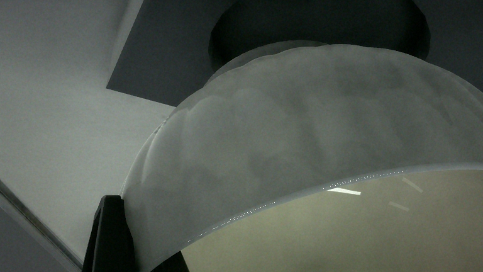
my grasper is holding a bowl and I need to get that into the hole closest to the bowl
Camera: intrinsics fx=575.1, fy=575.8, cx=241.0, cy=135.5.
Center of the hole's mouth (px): (317, 55)
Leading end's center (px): (276, 98)
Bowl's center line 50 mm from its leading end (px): (319, 233)
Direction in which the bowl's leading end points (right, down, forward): [-0.21, -0.81, 0.55]
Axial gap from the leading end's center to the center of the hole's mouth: 10.7 mm
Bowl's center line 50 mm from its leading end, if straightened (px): (276, 241)
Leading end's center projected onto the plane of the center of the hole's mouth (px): (276, 72)

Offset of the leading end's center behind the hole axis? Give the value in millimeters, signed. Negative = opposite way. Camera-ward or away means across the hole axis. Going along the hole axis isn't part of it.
8.1

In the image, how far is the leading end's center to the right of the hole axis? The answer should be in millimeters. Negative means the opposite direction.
-13.6

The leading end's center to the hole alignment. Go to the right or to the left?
Right

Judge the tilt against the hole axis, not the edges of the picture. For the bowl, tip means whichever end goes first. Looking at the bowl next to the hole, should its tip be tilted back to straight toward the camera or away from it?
Its tip should be tilted back toward the camera.

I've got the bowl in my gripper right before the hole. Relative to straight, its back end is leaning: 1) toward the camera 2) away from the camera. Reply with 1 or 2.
1

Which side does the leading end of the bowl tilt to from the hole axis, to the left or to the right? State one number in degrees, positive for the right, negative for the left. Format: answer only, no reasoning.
-14

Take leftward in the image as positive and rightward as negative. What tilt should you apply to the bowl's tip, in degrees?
-14°
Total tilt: 14°
